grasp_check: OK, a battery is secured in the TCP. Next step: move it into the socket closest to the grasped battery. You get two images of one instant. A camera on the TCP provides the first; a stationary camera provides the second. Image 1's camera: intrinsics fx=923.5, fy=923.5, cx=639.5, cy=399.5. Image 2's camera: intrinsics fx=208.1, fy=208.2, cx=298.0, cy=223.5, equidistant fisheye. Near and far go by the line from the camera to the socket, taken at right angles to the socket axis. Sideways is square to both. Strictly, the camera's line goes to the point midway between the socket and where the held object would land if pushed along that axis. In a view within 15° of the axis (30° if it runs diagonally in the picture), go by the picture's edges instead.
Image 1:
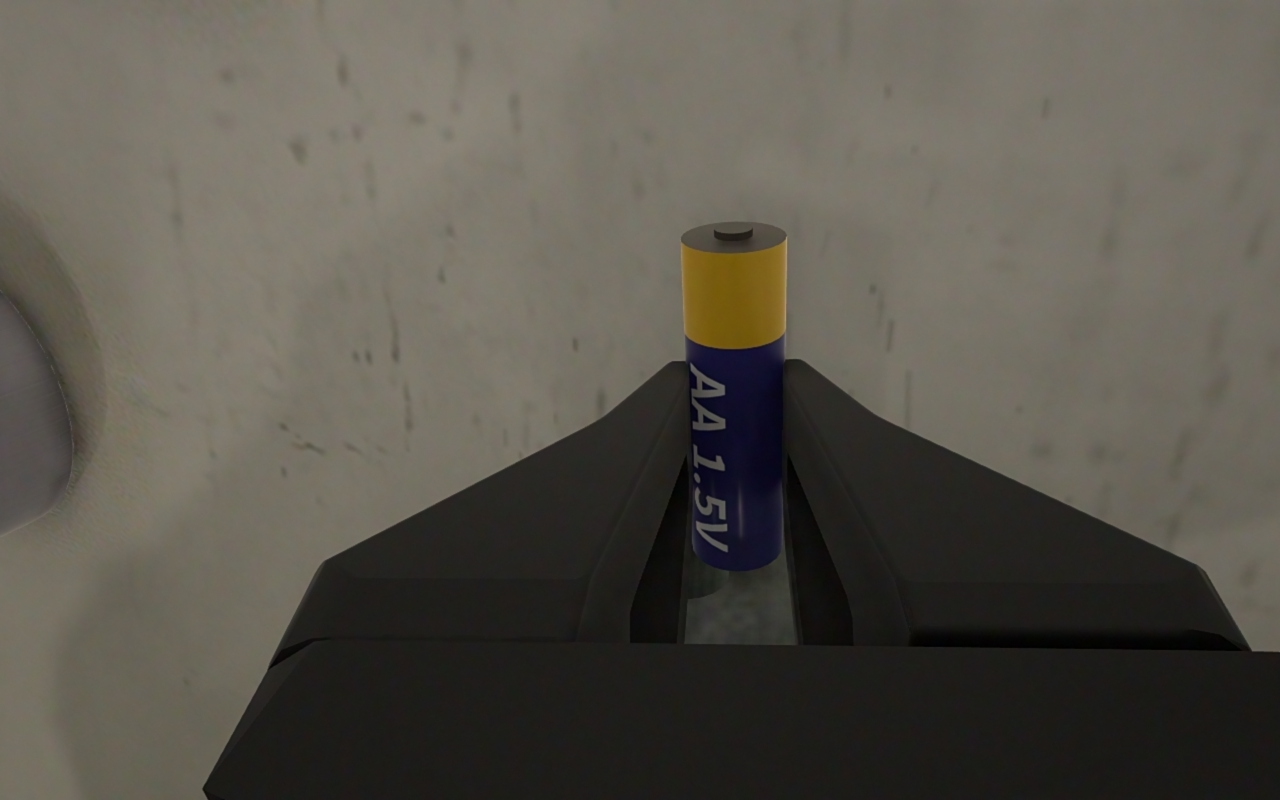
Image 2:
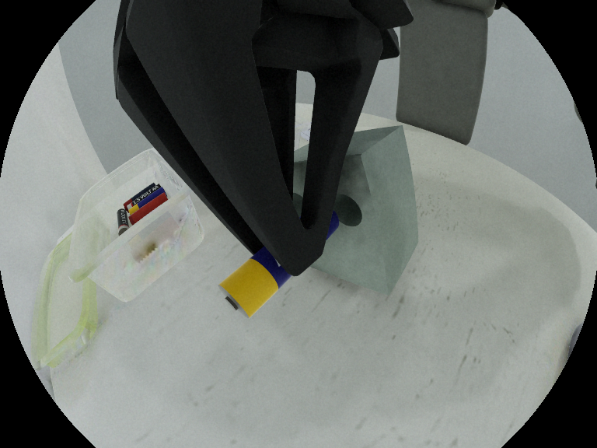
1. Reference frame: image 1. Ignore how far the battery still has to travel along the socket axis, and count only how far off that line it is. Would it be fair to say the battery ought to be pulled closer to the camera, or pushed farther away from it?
pulled

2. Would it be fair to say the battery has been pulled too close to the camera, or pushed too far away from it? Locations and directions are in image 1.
pushed

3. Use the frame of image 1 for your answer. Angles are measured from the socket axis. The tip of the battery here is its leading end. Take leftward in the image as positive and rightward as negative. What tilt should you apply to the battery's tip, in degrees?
5°

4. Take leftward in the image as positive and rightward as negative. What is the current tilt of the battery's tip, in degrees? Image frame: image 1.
-5°

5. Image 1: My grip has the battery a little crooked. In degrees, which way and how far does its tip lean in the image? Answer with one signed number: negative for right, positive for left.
-5°

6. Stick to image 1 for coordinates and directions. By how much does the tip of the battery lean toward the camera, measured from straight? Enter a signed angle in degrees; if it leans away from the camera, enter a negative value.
-3°

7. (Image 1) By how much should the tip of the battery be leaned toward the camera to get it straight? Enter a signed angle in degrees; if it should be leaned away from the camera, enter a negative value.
3°

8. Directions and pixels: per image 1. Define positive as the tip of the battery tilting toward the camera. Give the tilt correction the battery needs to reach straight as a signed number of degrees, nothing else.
3

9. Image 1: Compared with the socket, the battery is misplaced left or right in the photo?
Right

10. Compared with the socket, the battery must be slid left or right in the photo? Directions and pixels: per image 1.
Left
